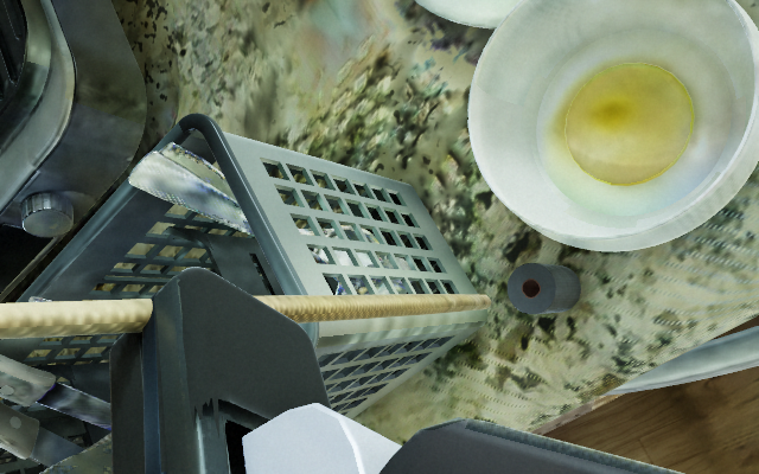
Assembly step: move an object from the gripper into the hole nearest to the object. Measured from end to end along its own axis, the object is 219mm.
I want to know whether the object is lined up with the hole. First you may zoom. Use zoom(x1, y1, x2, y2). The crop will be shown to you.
zoom(430, 260, 560, 390)
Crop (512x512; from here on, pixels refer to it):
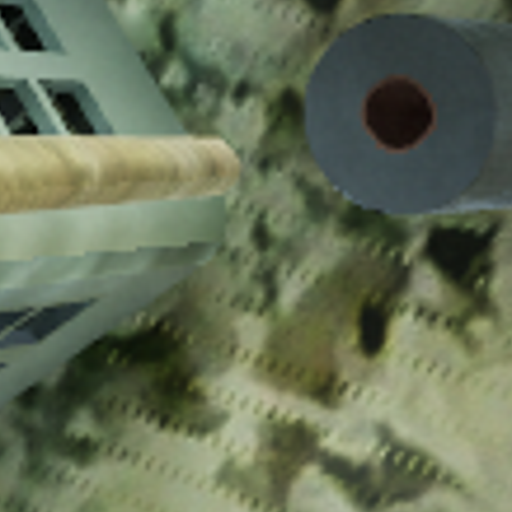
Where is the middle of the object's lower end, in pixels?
[213, 166]
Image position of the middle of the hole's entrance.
[398, 114]
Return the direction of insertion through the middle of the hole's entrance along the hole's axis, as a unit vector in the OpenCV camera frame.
[0.54, 0.06, 0.84]
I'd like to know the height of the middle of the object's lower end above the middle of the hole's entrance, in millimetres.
30.2 mm
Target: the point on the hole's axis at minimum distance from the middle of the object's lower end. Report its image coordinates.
[283, 113]
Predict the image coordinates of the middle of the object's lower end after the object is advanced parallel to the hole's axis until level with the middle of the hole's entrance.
[332, 162]
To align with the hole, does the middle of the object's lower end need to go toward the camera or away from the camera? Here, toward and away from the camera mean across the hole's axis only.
Toward
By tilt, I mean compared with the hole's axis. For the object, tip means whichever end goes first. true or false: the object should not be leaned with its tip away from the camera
true
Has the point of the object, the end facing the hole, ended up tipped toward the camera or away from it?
Away from it
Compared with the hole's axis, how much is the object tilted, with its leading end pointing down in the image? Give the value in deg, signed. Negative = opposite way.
0
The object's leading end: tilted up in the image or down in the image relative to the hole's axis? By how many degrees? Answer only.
0°
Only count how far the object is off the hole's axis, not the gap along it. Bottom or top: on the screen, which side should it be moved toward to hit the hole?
top
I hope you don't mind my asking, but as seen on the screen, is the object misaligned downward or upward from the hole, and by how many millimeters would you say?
Downward, 5.0 mm
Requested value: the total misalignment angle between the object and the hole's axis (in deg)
13°
